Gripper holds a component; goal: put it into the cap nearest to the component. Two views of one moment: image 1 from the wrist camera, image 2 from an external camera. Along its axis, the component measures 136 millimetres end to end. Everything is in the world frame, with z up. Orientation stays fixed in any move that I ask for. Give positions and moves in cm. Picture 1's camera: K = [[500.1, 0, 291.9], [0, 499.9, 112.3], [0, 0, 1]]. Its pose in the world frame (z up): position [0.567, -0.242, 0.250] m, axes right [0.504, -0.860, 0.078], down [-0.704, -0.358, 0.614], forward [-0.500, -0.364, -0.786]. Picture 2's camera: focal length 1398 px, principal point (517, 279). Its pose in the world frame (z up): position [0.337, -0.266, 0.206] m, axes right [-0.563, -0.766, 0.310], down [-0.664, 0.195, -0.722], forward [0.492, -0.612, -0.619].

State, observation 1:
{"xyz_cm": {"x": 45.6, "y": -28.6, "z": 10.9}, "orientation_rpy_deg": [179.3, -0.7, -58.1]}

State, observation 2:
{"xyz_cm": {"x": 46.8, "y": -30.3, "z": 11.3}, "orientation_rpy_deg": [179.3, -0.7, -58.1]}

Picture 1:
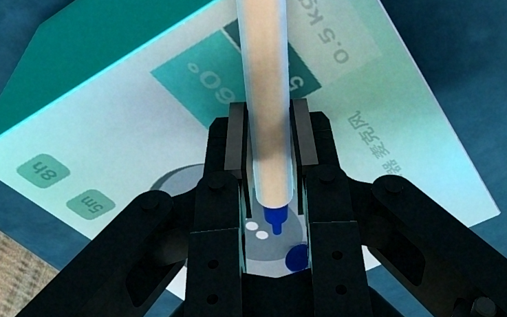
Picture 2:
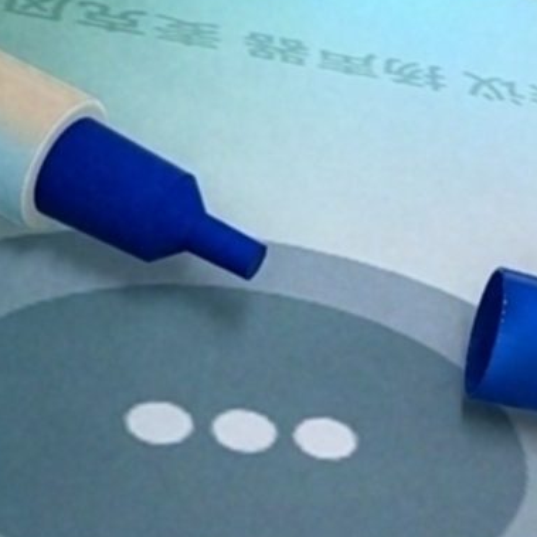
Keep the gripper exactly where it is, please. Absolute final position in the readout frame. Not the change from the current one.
{"x": 46.8, "y": -30.3, "z": 11.3}
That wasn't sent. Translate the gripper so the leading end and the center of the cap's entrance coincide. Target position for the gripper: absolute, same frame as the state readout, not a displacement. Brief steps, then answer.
Now at {"x": 46.8, "y": -30.3, "z": 11.3}
Move by {"x": -1.4, "y": -2.0, "z": -0.2}
x: 46.8 - 1.4 = 45.4
y: -30.3 - 2.0 = -32.3
z: 11.3 - 0.2 = 11.1
So: {"x": 45.4, "y": -32.3, "z": 11.1}
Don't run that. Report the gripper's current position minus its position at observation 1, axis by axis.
{"x": 1.2, "y": -1.7, "z": 0.4}
